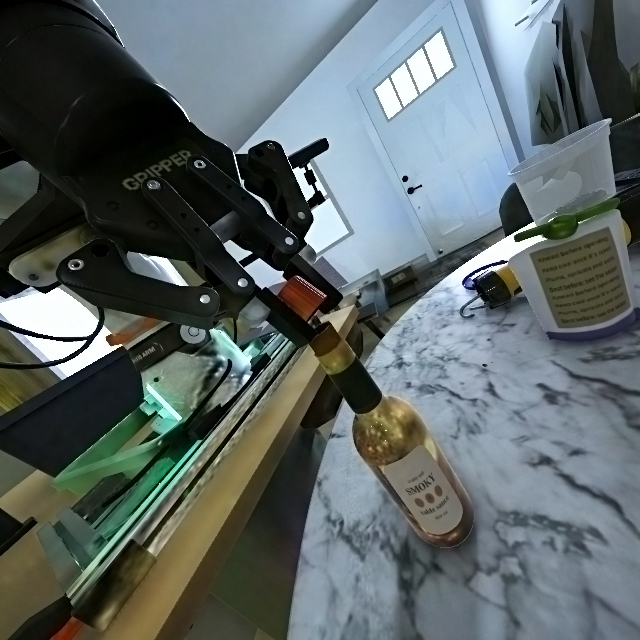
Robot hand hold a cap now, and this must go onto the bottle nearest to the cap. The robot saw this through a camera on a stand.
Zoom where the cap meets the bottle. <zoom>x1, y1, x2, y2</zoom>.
<zoom>280, 260, 390, 370</zoom>
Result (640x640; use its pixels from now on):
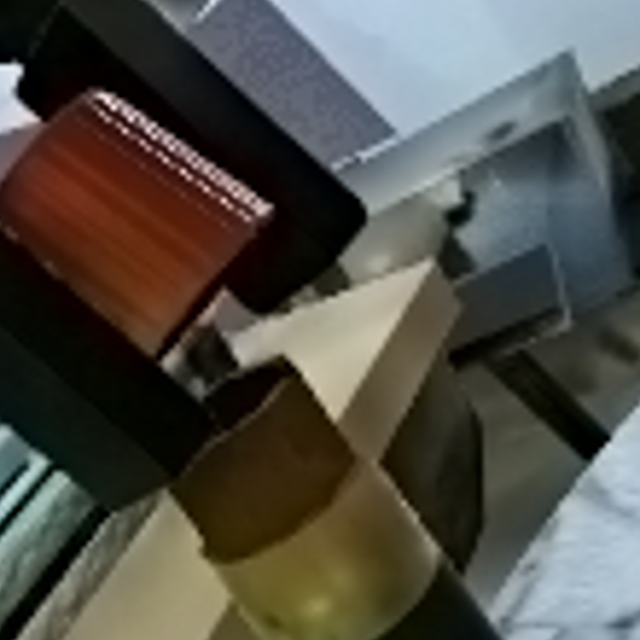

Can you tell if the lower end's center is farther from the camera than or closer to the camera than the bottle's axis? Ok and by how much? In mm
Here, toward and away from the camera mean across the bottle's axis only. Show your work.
Lower end at [201, 305], bottle at [218, 410]
Gap along the axis ≈ 11.0 mm
Pushed straight on, it lands at [261, 394]
Its miss has a component of 11.4 px closer to the camera
Scale that way ≈ 2.86 px/mm
Offset = 11.4 / 2.86 = 4.0 mm
Answer: 4.0 mm closer

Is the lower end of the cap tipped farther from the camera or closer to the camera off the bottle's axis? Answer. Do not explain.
closer

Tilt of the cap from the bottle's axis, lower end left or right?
right

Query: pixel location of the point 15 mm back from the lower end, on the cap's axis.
[81, 208]

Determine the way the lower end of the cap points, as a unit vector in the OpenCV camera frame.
[0.78, 0.63, -0.03]

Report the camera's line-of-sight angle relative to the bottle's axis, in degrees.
74

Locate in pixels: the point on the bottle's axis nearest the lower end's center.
[158, 323]

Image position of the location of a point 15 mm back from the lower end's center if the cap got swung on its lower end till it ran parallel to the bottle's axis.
[114, 177]
